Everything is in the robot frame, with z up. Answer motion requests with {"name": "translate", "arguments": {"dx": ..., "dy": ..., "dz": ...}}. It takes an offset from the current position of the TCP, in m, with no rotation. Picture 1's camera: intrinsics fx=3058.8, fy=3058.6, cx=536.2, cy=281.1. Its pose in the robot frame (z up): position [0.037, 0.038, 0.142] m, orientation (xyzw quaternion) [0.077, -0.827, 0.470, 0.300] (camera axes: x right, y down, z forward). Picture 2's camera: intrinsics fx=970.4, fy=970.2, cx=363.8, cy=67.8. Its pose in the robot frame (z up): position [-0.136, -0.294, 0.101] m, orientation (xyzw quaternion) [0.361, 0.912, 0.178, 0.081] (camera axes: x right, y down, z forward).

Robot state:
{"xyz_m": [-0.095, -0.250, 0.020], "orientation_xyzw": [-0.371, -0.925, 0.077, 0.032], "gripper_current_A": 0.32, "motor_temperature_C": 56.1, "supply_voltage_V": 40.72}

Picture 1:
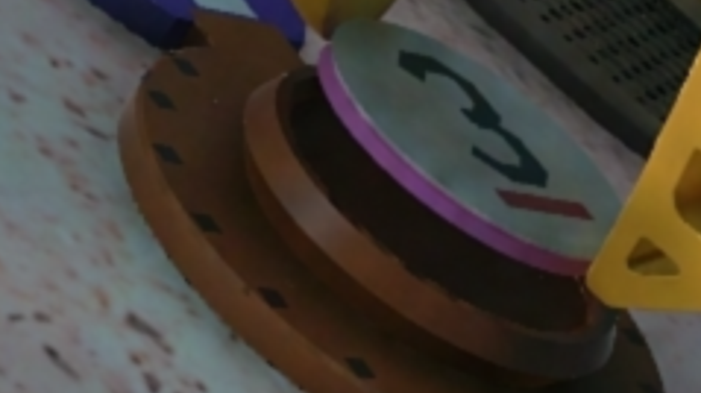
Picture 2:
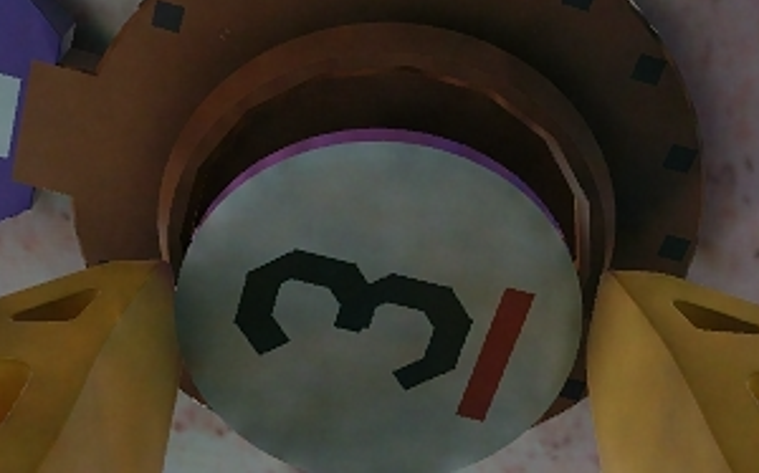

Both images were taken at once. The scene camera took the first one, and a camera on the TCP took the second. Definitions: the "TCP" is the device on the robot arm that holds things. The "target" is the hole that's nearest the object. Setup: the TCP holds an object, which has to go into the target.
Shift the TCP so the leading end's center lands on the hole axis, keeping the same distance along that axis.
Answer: {"name": "translate", "arguments": {"dx": -0.002, "dy": -0.001, "dz": 0.000}}
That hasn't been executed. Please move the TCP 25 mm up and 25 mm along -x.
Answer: {"name": "translate", "arguments": {"dx": -0.025, "dy": 0.000, "dz": 0.025}}
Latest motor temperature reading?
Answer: 56.1 C
